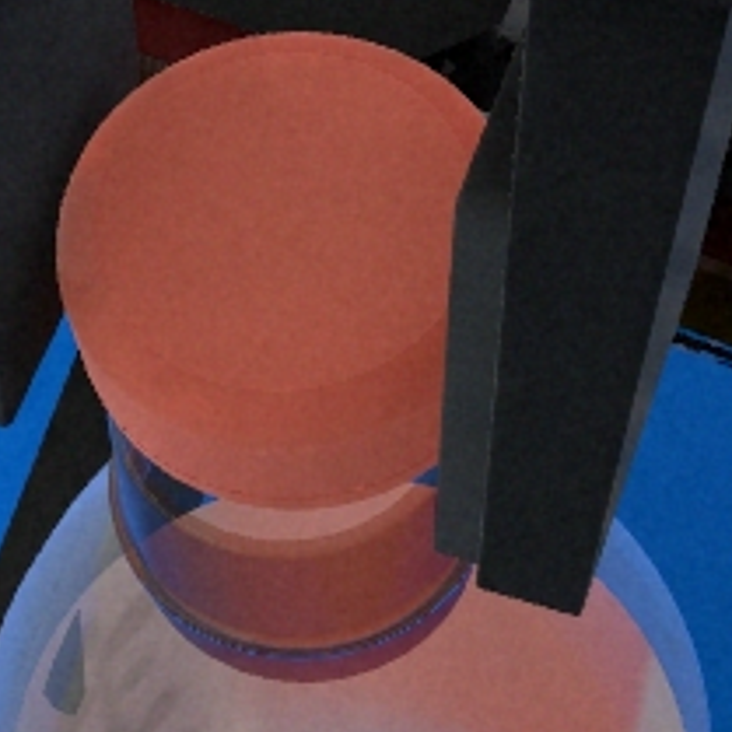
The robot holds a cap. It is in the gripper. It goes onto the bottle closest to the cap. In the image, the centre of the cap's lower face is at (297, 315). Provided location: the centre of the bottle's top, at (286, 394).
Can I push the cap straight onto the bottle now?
No. Tilt the cap's back end 4° farther from the camera, pivoting on its bottom. Shift the cap 1.5 mm left and 3.4 mm closer to the camera. Then slide it straight on.
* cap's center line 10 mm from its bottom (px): (287, 251)
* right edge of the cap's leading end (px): (516, 284)
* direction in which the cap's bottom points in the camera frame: [0.24, 0.41, 0.88]
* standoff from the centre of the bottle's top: 4.9 mm
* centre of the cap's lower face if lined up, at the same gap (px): (281, 362)
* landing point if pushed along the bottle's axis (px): (302, 349)
